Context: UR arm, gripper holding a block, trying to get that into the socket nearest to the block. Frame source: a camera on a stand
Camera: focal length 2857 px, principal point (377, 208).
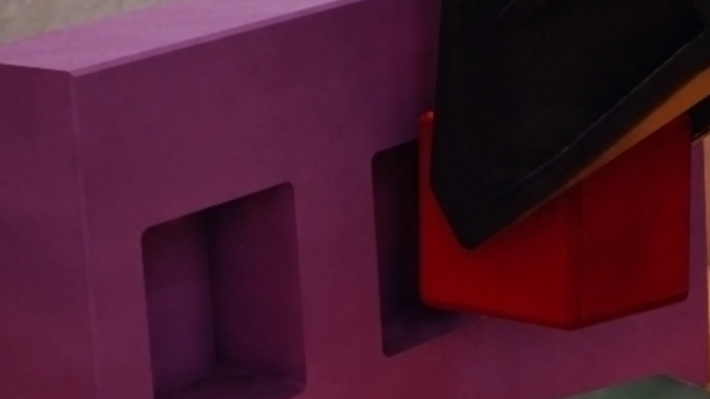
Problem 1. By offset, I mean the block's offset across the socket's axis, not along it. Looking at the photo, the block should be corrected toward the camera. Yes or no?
Yes
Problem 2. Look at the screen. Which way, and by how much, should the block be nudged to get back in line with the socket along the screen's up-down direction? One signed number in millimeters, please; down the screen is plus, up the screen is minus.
+6.2 mm
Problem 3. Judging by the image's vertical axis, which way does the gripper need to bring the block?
Down
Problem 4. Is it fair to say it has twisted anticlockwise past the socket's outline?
No
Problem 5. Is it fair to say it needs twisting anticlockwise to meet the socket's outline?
Yes
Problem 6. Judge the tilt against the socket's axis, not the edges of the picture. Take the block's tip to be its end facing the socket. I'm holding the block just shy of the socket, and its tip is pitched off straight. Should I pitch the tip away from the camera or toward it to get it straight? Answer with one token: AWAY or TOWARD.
TOWARD
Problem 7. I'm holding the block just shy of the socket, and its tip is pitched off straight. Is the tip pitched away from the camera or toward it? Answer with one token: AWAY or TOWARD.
AWAY
